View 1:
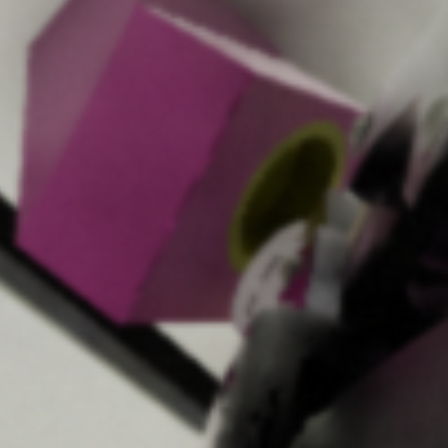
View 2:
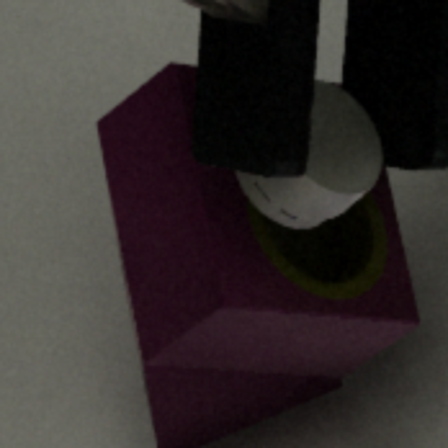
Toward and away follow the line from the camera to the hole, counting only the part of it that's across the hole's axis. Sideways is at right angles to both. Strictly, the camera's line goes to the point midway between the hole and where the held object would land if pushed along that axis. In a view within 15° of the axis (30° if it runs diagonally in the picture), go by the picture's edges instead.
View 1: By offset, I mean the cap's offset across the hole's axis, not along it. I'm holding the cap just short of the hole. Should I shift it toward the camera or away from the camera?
I should shift it away from the camera.

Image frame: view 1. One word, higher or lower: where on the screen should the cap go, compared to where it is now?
higher
